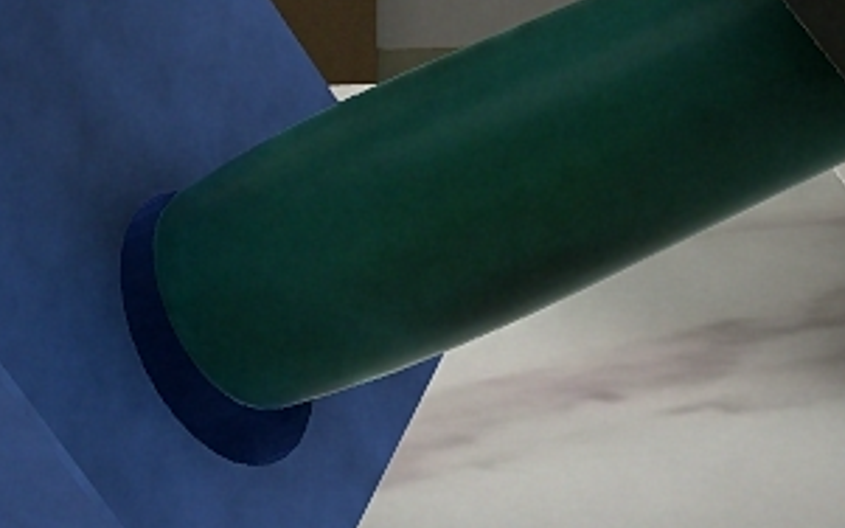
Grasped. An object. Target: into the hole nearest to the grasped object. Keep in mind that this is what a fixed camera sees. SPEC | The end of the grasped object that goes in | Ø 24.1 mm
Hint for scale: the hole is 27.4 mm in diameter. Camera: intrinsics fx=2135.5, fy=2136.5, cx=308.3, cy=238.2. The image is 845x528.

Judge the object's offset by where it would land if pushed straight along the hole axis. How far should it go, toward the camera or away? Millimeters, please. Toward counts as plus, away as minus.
-2 mm

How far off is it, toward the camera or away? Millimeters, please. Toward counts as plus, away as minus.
+2 mm

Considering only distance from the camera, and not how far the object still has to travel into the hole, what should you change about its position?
Move it farther from the camera

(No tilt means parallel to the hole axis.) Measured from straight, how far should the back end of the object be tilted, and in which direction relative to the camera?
3°, toward the camera

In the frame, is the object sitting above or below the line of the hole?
Above

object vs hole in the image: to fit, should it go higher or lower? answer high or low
low
